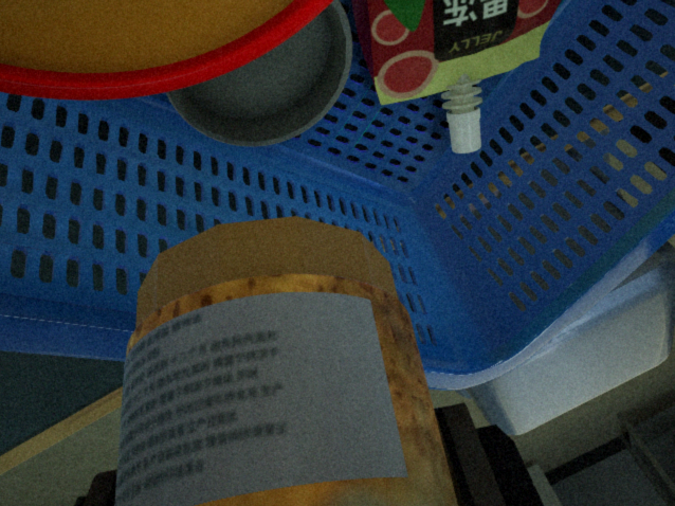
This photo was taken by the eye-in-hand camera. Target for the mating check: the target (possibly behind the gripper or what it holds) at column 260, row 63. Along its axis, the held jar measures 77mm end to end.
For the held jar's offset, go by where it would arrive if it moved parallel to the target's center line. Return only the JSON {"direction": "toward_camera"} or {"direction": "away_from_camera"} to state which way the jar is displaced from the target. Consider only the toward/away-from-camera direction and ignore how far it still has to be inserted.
{"direction": "away_from_camera"}

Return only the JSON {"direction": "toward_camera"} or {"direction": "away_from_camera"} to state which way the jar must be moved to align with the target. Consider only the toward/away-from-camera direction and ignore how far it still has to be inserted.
{"direction": "toward_camera"}

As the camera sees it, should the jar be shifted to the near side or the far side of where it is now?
the near side

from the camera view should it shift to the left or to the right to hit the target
to the right

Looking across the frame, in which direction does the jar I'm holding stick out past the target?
To the left.

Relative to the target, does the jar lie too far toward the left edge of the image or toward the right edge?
It lies too far toward the left edge.

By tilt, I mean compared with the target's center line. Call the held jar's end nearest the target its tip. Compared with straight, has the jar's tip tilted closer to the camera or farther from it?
Closer to the camera.

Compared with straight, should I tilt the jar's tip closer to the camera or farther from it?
Farther from the camera.

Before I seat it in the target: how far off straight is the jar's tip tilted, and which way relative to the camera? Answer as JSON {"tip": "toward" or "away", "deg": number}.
{"tip": "toward", "deg": 8}

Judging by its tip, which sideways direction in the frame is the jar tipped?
Right

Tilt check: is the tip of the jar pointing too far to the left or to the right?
right

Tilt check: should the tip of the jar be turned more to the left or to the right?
left
